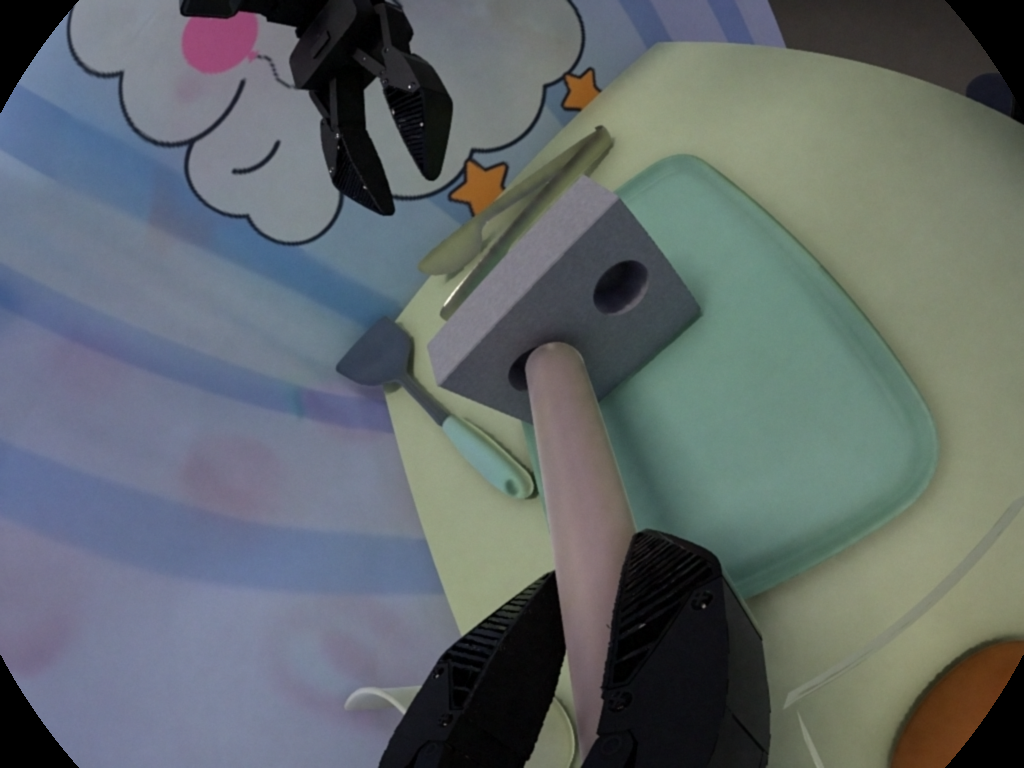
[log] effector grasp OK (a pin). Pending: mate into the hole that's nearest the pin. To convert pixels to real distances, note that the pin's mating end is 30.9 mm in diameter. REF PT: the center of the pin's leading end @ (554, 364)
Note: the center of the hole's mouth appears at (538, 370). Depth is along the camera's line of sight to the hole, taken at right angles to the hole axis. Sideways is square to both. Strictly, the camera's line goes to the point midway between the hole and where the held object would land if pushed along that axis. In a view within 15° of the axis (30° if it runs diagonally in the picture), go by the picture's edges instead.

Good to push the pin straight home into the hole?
Not yet. Swing the pin's tail end 10.4 deg to the right and 11.7 deg further from the camera, pivoting on its leading end. Shift the pin 8.8 mm to the left and 2.5 mm further from the camera. Then guide it straight in.
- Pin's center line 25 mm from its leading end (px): (561, 395)
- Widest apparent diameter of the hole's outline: 62 px
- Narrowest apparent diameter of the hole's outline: 42 px
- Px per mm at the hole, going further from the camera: 1.2
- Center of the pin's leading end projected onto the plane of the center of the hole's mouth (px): (551, 359)
